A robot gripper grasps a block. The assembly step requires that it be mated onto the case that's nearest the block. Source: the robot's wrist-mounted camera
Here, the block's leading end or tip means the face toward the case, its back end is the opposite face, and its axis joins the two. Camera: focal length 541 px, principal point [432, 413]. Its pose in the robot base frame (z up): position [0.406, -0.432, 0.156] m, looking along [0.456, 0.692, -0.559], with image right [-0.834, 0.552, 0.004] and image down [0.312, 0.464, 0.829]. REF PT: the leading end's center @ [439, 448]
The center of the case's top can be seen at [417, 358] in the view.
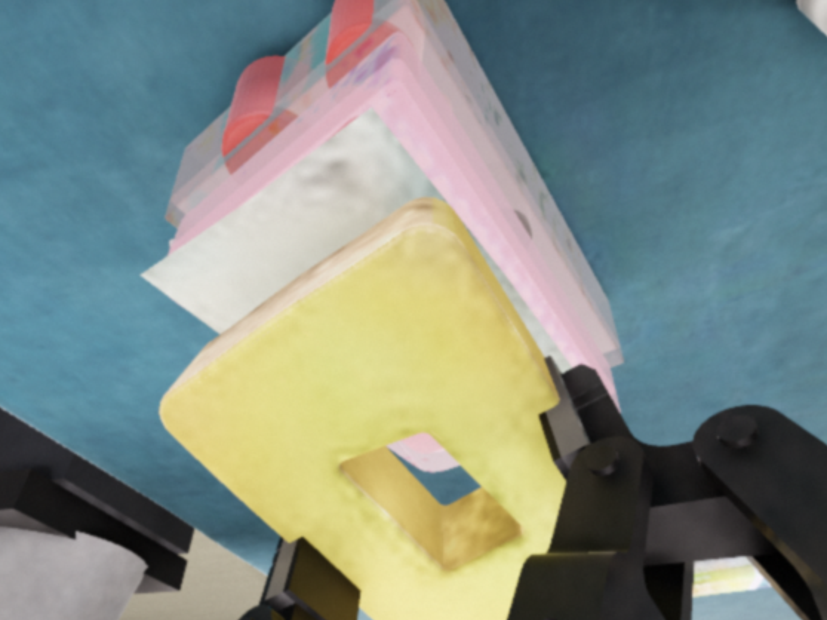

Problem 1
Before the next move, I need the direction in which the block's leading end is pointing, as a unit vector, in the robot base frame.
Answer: [0.22, 0.34, -0.92]
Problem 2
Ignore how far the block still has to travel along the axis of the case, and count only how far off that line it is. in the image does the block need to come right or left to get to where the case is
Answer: left
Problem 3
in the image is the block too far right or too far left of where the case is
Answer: too far right
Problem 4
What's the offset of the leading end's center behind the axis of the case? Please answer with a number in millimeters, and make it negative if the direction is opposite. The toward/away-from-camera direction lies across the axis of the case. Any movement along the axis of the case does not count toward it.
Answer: 1
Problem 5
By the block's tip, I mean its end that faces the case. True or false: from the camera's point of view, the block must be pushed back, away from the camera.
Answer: False
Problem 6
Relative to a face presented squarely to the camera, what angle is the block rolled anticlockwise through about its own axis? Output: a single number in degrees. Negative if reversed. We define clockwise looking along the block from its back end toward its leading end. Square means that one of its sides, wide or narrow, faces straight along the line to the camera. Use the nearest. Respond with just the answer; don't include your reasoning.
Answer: 32
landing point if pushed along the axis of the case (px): [438, 361]
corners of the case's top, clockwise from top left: [130, 276], [398, 79], [623, 417], [426, 478]
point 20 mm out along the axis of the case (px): [417, 416]
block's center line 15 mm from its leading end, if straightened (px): [440, 501]
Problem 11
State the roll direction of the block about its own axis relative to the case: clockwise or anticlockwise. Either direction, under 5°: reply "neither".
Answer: neither
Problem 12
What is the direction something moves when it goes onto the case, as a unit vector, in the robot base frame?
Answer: [0.00, 0.00, -1.00]
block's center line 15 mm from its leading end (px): [440, 485]
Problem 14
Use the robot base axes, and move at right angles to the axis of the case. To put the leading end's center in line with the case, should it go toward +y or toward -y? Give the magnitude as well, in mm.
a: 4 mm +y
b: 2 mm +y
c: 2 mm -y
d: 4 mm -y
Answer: d
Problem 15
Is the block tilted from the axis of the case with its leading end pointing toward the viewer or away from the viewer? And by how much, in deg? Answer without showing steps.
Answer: 24° away
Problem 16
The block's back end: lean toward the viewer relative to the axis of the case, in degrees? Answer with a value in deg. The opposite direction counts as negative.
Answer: 24
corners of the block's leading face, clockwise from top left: [185, 355], [437, 177], [645, 524], [440, 612]
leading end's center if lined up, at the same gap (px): [416, 445]
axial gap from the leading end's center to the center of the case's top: 29 mm
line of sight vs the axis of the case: 50°
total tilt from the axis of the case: 24°
